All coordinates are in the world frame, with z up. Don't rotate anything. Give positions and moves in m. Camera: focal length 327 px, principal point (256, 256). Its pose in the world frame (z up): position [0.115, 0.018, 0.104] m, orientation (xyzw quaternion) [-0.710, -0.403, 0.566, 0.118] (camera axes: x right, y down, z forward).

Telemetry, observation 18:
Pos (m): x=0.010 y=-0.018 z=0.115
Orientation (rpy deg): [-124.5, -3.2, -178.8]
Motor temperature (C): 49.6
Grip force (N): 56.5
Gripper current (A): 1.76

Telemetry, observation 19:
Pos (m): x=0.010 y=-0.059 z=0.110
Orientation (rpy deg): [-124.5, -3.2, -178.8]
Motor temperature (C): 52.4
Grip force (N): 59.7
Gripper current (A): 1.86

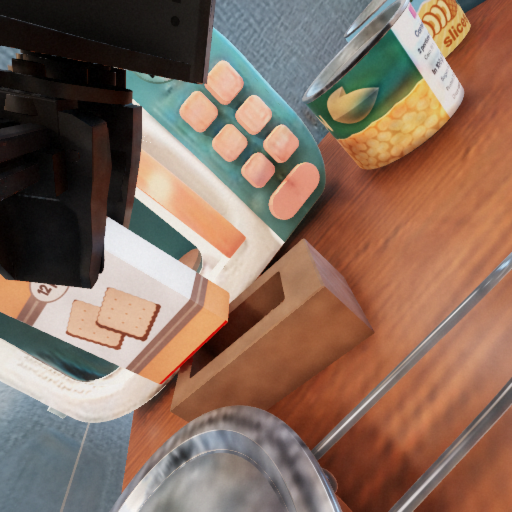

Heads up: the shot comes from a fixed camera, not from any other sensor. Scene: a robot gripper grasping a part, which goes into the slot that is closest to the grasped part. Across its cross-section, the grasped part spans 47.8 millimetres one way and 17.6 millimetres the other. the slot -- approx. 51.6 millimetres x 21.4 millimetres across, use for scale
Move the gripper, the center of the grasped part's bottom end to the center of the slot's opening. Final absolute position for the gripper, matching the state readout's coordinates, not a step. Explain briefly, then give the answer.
Now at x=0.010 y=-0.059 z=0.110
Move by x=0.004 y=0.020 z=-0.004
x: 0.010 + 0.004 = 0.014
y: -0.059 + 0.020 = -0.039
z: 0.110 - 0.004 = 0.106
Final answer: x=0.014 y=-0.039 z=0.106
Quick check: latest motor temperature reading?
52.4 C
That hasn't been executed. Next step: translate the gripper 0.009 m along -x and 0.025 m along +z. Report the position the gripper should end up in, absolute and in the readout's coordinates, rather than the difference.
x=0.001 y=-0.059 z=0.135
